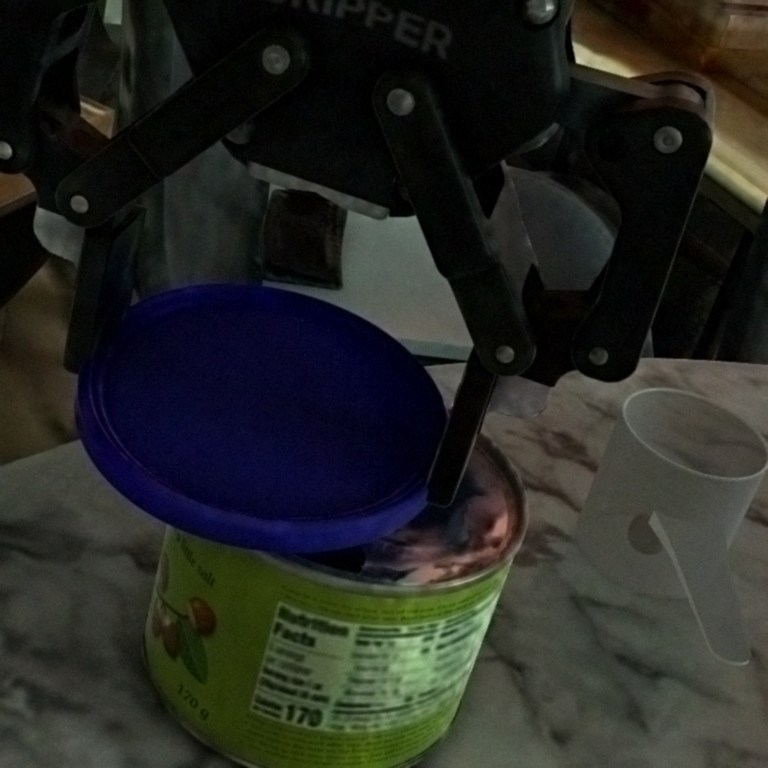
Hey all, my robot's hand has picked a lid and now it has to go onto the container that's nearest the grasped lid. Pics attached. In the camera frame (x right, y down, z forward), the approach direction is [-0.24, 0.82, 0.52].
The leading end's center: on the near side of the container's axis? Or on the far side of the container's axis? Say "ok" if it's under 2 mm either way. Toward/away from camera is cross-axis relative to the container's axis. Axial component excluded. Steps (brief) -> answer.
Leading end at (264,419), container at (358,468)
Gap along the axis ≈ 8.5 mm
Pushed straight on, it lands at (257,448)
Its miss has a component of 6.6 px to the near side
Scale that way ≈ 2.45 px/mm
Offset = 6.6 / 2.45 = 2.7 mm
=> Near side
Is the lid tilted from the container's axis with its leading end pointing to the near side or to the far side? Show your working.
Leading end at (264,419)
10 mm back along its center line: (272,386)
If it were straight, that would be at (272,383)
The difference has a component of 2.3 px to the near side
At about 2.38 px/mm, that's 2.3 / 2.38 = 1.0 mm
Its tail end leans asin(1.0 / 10) = 6° that way, so its leading end points to the far side
=> Far side
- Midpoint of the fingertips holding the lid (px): (254,457)
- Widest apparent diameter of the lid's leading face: 376 px
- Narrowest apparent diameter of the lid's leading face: 242 px
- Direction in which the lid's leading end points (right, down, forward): [-0.23, 0.76, 0.60]
